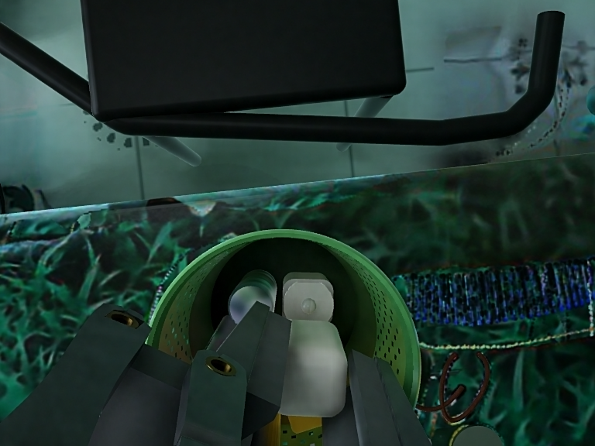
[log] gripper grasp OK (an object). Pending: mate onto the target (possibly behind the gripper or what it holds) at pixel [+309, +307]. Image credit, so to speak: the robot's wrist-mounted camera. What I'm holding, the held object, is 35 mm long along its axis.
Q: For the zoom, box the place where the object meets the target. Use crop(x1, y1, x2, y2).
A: crop(240, 260, 370, 390)
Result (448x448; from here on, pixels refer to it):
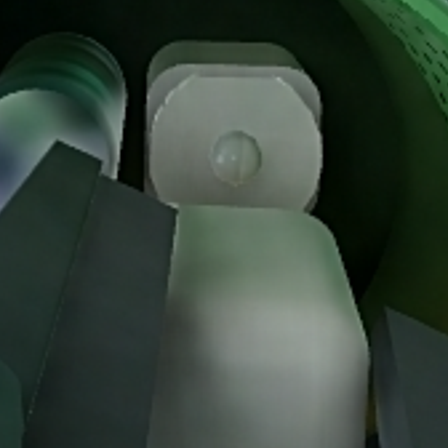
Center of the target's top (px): [237, 162]
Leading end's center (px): [227, 306]
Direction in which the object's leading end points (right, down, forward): [0.00, -0.04, 1.00]
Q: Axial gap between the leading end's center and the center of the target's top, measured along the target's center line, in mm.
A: Unclear when looking along the axis: probably 22 to 44 mm. A look from the side would help.
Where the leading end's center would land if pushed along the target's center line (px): [216, 241]
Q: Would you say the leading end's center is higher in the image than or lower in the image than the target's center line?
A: Lower
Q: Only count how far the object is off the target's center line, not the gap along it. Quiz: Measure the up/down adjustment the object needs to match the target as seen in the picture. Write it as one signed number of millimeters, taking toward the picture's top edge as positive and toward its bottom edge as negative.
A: +9 mm
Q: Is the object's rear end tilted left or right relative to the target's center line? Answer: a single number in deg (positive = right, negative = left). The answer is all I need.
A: -1
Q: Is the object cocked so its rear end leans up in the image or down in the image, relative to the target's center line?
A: Down
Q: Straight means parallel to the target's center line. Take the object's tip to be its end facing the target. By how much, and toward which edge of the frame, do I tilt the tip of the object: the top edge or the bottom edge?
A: 2° toward the bottom edge
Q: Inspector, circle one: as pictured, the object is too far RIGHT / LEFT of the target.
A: Left
